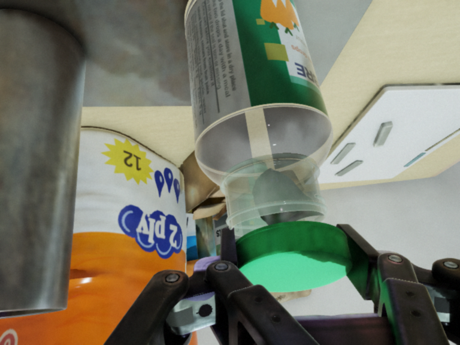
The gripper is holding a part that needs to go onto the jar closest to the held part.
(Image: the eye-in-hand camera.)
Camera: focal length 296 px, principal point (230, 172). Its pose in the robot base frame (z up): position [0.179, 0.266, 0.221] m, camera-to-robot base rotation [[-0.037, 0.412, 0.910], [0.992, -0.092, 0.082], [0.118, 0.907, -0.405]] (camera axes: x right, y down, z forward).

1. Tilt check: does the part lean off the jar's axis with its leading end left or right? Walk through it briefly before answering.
Leading end at (288, 248)
10 mm back along its center line: (291, 267)
If it were straight, that would be at (292, 268)
The difference has a component of 0.5 px left
At about 2.0 px/mm, that's 0.5 / 2.0 = 0.2 mm
Its tail end leans asin(0.2 / 10) = 1° that way, so its leading end points right
=> right
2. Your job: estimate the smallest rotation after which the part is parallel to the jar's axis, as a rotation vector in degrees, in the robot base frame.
[-5, 14, 0]
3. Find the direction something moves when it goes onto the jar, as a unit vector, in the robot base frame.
[0.00, 0.00, -1.00]
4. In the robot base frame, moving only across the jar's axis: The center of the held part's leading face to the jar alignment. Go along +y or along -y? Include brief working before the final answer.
Move right ≈ -3.3 mm, along [-0.23, 0.97, 0.00]
Move farther from the camera ≈ -3.0 mm, along [0.97, 0.23, 0.00]
y: -3.3 × 0.97 + -3.0 × 0.23 = -3.9 mm
=> -y
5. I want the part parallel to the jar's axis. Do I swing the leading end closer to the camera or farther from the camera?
closer
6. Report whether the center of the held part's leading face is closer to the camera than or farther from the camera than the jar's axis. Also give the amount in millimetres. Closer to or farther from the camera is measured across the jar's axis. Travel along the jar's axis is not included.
Hard to tell from this view: somewhere between 3.0 mm closer and 8.0 mm farther. A closer look or another angle would help.
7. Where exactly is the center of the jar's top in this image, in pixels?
(277, 225)
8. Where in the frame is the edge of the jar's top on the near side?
(274, 212)
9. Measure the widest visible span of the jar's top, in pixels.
99 px
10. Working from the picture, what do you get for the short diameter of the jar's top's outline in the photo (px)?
22 px
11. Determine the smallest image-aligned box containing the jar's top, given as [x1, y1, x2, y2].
[229, 210, 327, 237]
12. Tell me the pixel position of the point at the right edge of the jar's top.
(327, 217)
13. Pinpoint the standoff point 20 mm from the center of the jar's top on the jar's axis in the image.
(284, 264)
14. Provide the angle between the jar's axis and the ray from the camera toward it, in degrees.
77°
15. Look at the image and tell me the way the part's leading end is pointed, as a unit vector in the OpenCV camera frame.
[-0.04, -0.78, 0.62]
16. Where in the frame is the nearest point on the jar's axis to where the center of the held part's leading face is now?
(281, 249)
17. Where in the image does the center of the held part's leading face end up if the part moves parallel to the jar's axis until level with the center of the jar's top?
(283, 225)
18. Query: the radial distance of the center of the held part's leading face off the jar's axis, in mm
4.5 mm
